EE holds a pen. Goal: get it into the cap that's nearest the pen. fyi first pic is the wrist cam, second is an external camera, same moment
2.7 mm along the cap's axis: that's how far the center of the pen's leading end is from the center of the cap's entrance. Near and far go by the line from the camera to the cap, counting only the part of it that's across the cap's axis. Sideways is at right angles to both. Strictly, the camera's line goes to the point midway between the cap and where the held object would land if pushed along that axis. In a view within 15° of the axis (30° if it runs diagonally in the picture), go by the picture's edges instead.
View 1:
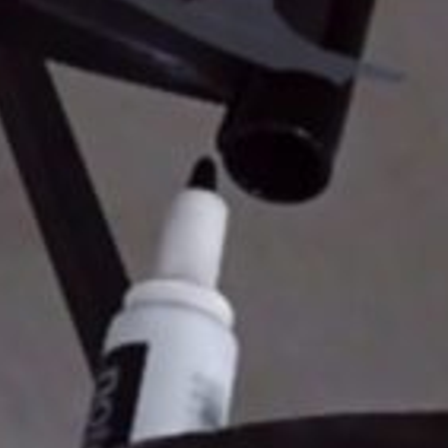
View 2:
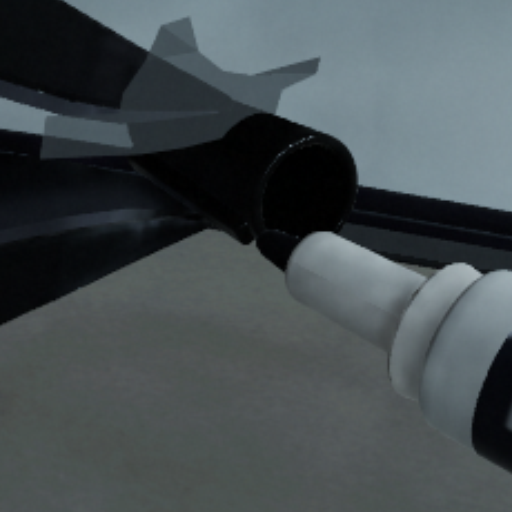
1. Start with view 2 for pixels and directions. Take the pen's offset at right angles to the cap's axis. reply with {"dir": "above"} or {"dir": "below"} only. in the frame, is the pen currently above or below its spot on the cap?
{"dir": "below"}
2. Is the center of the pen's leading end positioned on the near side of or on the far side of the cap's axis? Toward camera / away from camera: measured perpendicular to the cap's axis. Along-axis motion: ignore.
Near side
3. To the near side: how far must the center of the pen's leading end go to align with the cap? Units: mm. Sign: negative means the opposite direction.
-5.5
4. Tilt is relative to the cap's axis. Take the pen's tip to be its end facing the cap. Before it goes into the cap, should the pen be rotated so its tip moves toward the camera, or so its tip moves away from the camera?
It should be rotated so its tip moves away from the camera.
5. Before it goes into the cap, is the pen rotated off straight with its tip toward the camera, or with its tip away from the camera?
It's rotated with its tip toward the camera.
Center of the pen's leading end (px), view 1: [207, 159]
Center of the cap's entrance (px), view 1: [275, 165]
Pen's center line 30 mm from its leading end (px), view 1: [168, 362]
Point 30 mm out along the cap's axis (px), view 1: [212, 347]
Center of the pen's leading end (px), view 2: [259, 237]
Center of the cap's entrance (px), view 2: [308, 197]
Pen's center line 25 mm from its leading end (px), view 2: [456, 341]
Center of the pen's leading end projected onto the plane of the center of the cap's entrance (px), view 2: [245, 228]
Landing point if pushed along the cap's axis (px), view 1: [212, 144]
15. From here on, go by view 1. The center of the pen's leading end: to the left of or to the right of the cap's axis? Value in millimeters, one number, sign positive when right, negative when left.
-8.3
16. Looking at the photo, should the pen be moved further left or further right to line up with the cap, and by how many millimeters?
Further right, 8.3 mm
